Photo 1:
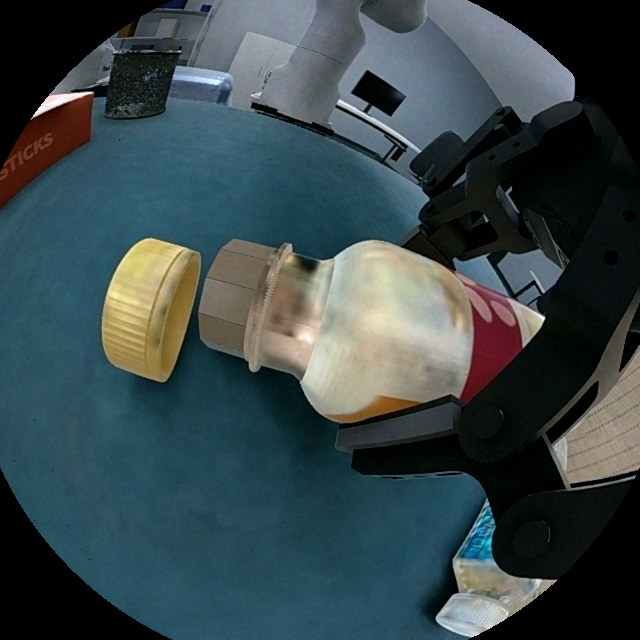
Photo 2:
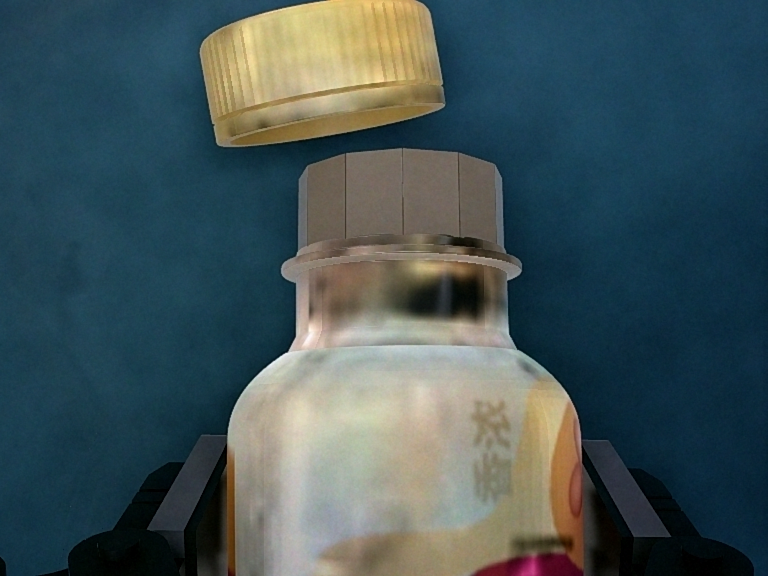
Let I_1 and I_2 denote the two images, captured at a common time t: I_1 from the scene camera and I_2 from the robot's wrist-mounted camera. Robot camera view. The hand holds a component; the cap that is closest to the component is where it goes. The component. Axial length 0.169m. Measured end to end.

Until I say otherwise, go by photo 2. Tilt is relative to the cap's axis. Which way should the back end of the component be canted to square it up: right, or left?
It should be canted right.
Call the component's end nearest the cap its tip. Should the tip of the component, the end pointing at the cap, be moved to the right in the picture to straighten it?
No
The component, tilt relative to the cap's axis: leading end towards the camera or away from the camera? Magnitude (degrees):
Away, 14.8 degrees
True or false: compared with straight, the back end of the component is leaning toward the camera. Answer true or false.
true
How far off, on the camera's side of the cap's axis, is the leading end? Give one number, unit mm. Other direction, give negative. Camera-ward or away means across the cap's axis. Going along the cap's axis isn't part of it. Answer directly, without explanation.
4.5
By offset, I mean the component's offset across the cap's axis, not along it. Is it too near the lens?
Yes
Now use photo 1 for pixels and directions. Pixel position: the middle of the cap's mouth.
(180, 317)
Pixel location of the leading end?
(224, 293)
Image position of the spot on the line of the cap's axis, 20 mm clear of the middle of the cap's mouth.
(242, 335)
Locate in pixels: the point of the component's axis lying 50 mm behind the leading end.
(379, 335)
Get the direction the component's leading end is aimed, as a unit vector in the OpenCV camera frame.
[-0.96, -0.26, -0.08]
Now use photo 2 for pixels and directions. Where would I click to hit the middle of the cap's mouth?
(332, 126)
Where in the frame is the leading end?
(400, 178)
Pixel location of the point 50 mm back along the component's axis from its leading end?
(404, 481)
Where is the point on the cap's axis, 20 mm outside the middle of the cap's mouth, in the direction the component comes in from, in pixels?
(352, 240)
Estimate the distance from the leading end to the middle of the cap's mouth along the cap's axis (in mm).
11.0 mm
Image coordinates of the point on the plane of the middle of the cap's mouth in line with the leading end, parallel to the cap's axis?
(389, 114)
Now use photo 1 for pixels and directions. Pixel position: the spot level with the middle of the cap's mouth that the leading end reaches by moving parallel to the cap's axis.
(191, 283)
